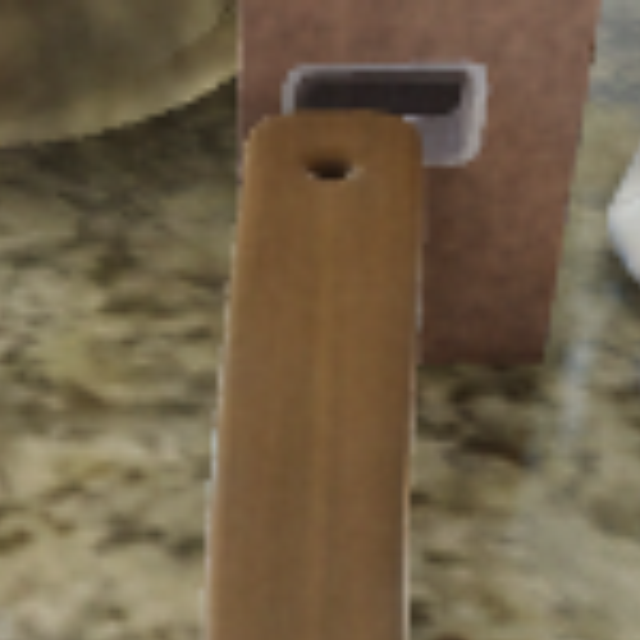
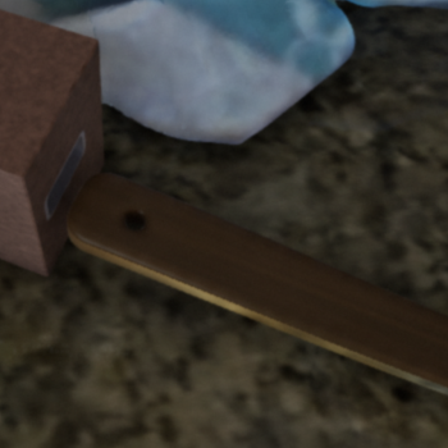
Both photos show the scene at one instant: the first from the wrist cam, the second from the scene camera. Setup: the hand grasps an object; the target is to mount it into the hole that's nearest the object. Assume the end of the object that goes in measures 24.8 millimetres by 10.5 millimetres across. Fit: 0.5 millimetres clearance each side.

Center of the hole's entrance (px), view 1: [382, 116]
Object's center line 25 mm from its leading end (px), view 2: [151, 233]

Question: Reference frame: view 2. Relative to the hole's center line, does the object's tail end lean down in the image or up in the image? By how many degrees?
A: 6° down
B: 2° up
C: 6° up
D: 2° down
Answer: D

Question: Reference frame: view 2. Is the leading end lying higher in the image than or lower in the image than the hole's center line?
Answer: Lower

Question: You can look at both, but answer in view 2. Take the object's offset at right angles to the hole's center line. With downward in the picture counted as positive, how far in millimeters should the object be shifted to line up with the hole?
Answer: -6.9 mm
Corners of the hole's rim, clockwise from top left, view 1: [294, 72], [477, 67], [467, 159], [292, 163]
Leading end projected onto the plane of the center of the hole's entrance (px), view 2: [56, 195]

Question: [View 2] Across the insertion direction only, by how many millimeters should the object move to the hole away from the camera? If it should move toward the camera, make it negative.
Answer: +2.0 mm

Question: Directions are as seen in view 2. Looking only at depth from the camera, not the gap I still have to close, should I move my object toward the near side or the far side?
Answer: Toward the far side.
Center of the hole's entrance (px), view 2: [66, 175]

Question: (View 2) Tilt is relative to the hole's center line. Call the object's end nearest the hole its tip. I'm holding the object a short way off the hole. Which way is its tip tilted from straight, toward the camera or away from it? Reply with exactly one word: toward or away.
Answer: toward

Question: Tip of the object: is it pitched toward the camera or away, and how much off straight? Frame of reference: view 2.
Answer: Toward, 4°
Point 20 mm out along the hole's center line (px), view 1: [385, 169]
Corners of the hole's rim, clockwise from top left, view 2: [81, 132], [83, 152], [49, 218], [46, 200]
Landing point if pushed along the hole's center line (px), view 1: [333, 128]
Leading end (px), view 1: [332, 143]
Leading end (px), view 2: [74, 202]

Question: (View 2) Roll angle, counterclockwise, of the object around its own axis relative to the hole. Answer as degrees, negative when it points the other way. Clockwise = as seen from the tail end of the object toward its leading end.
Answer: -1
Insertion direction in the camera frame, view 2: [-0.93, -0.33, 0.19]
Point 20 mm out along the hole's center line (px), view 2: [126, 196]
